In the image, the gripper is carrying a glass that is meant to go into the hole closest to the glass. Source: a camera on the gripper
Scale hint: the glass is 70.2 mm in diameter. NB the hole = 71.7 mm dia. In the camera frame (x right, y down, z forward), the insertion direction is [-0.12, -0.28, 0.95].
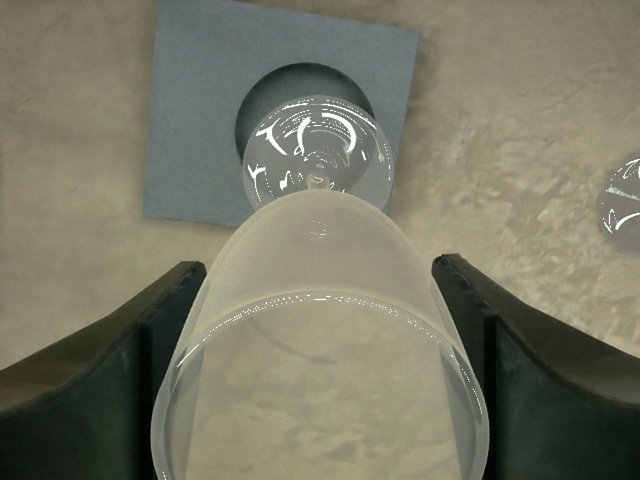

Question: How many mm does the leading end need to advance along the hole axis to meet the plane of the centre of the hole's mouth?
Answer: Can't tell exactly from nearly end-on: roughly 4 to 37 mm. A look from the side would help.
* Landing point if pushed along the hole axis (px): [311, 161]
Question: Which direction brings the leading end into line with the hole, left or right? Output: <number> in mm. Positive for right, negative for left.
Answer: -2.8
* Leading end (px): [318, 171]
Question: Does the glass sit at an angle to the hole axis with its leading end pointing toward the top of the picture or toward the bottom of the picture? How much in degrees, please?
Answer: Up, 1°
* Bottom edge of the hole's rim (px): [306, 205]
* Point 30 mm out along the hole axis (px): [313, 144]
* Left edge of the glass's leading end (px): [243, 171]
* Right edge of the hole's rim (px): [376, 135]
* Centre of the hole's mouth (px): [306, 136]
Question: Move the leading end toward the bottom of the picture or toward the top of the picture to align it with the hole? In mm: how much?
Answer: Up, 12.9 mm
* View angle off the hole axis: 9°
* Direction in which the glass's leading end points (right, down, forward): [0.00, -0.31, 0.95]
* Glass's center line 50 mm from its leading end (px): [317, 197]
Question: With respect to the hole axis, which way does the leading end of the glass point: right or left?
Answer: Right
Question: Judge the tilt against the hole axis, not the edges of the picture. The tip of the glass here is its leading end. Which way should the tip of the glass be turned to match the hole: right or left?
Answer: Left
